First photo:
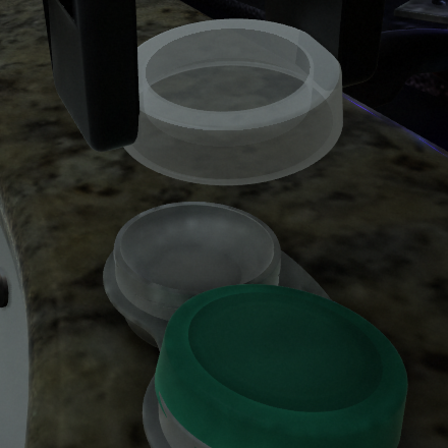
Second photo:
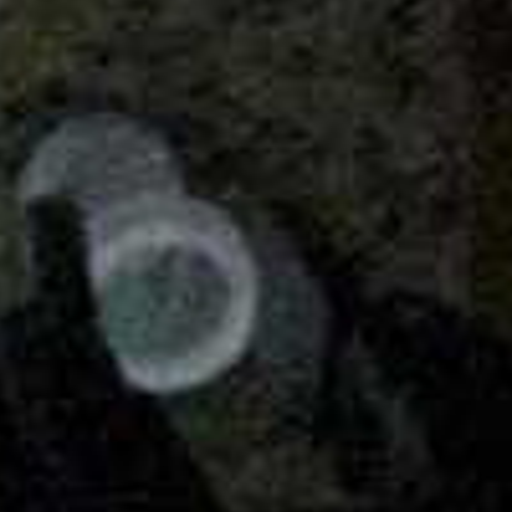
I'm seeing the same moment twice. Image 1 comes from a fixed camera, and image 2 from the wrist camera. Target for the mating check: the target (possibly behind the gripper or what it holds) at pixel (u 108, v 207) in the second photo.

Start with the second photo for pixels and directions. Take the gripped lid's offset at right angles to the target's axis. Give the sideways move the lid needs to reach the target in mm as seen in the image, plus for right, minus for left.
-2.5 mm
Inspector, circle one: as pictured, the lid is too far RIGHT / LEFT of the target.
Right
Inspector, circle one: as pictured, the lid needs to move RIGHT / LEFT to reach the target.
Left
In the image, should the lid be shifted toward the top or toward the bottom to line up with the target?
Toward the top
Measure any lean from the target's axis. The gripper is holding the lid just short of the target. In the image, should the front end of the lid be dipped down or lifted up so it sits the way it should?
down
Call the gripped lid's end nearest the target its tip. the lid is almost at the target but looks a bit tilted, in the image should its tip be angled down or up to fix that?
its tip should be angled down.
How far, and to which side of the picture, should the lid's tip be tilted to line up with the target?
3.7° to the left
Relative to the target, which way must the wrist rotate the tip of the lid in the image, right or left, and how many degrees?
Left, 3.7 degrees
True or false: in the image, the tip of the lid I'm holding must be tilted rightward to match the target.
False
